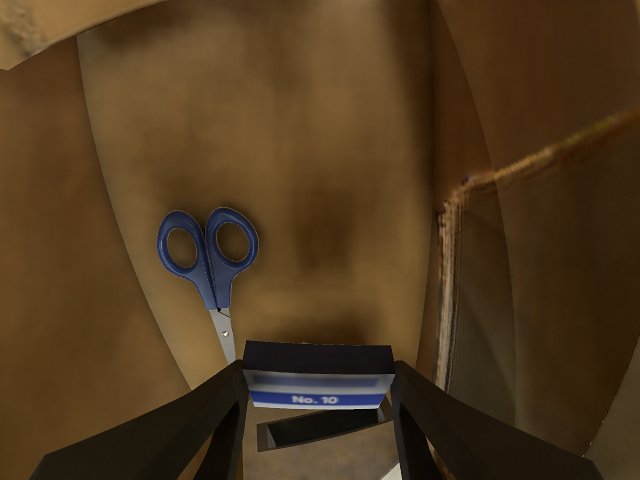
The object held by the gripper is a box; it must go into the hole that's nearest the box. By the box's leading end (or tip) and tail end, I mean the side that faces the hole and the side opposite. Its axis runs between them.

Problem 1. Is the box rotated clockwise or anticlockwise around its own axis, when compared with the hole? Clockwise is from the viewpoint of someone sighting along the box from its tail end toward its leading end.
Clockwise
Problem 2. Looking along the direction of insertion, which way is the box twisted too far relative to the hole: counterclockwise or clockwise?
clockwise
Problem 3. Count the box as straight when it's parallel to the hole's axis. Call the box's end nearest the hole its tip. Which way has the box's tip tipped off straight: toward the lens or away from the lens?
Away from the lens, by 17°.
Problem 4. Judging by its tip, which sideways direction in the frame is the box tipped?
Left
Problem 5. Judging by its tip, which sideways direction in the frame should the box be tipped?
Right
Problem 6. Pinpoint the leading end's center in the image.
[316, 395]
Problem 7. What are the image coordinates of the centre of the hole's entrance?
[324, 424]
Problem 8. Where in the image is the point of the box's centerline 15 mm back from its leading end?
[318, 376]
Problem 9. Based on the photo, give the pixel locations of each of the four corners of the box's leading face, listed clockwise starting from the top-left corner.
[257, 379], [374, 382], [378, 409], [254, 407]
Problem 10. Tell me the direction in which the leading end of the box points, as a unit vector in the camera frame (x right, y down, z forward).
[-0.05, 0.83, 0.56]
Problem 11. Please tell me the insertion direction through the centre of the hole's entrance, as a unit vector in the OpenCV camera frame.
[0.17, 0.93, 0.33]
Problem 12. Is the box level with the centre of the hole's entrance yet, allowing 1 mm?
No
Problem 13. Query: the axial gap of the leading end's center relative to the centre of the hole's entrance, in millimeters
19
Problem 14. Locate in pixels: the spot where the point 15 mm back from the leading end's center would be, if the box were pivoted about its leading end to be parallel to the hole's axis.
[309, 369]
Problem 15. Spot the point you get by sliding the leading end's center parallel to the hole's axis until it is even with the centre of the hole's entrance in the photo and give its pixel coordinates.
[324, 424]
